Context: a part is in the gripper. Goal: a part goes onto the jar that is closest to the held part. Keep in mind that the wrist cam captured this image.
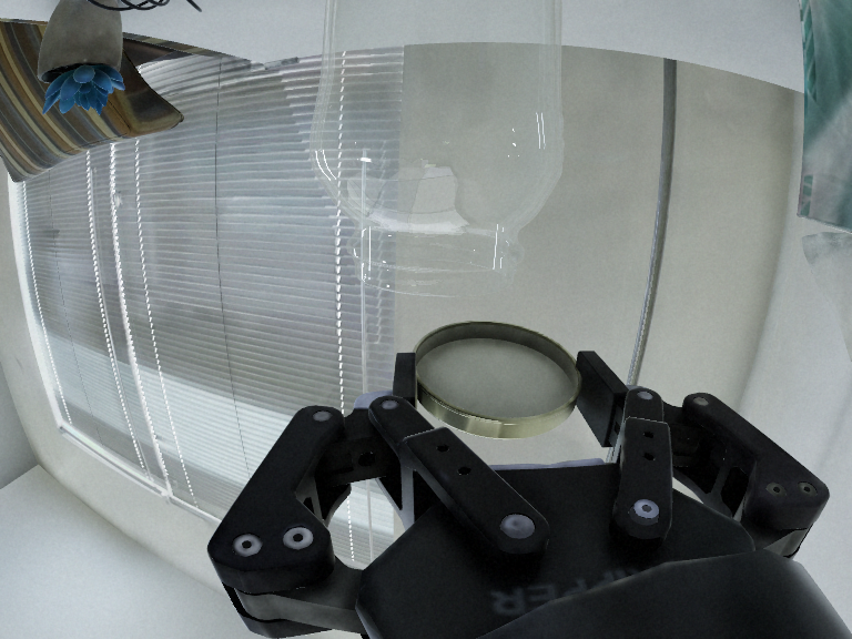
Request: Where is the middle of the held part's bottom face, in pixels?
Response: (498, 361)
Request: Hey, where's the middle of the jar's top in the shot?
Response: (434, 275)
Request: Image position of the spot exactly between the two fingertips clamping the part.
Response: (495, 367)
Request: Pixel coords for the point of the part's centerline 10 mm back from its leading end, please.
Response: (494, 382)
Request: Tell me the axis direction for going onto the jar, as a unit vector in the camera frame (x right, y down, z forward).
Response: [0.04, -0.94, -0.33]
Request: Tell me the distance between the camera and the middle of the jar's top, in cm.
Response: 15.6 cm
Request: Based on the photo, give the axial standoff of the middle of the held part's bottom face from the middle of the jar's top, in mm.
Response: 31.5 mm
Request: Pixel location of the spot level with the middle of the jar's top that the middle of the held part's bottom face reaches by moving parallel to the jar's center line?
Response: (506, 281)
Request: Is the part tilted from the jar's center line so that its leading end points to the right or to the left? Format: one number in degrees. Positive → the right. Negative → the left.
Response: 1.9
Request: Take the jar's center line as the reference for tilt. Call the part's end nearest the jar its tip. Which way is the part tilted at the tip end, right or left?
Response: Right
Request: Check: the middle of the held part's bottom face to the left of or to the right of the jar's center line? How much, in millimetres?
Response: Right, 26.2 mm
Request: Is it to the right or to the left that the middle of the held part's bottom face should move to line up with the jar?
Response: Left
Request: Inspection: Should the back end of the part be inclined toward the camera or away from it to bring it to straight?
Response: The back end should be inclined 9.0° toward the camera.
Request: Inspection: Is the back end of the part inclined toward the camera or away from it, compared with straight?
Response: The back end is inclined 9.0° away from the camera.
